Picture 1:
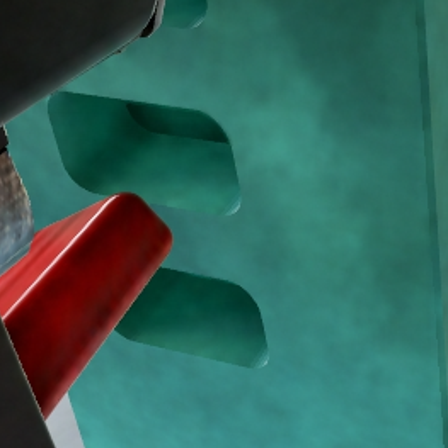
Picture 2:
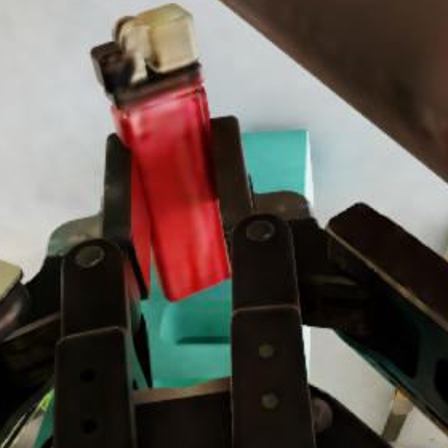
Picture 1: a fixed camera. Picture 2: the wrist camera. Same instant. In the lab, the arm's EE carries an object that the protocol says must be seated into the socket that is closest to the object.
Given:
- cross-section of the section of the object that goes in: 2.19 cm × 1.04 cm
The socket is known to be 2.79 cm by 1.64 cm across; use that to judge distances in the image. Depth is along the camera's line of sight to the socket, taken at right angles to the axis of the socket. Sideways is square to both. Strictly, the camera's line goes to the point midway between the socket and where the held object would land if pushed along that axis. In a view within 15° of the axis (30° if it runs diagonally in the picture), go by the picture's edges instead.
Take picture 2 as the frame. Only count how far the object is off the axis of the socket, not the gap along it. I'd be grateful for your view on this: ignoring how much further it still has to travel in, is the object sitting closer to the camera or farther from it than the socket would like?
farther

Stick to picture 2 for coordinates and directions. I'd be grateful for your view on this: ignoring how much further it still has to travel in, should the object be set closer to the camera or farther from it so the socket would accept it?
closer

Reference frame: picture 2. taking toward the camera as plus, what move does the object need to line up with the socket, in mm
+4 mm

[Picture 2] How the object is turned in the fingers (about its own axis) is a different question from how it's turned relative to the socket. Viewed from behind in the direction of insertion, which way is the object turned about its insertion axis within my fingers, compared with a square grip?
Anticlockwise

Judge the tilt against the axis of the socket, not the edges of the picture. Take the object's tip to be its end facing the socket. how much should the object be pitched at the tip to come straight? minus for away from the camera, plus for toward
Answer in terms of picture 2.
-4°

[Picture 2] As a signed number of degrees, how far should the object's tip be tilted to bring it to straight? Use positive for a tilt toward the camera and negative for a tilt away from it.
-4°

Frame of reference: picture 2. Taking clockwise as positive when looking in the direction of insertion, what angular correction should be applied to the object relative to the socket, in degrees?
32°

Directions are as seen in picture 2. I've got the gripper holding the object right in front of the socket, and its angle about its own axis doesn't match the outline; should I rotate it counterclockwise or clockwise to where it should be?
Rotate it 32° clockwise.

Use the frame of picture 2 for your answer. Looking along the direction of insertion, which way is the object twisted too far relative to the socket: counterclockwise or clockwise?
counterclockwise
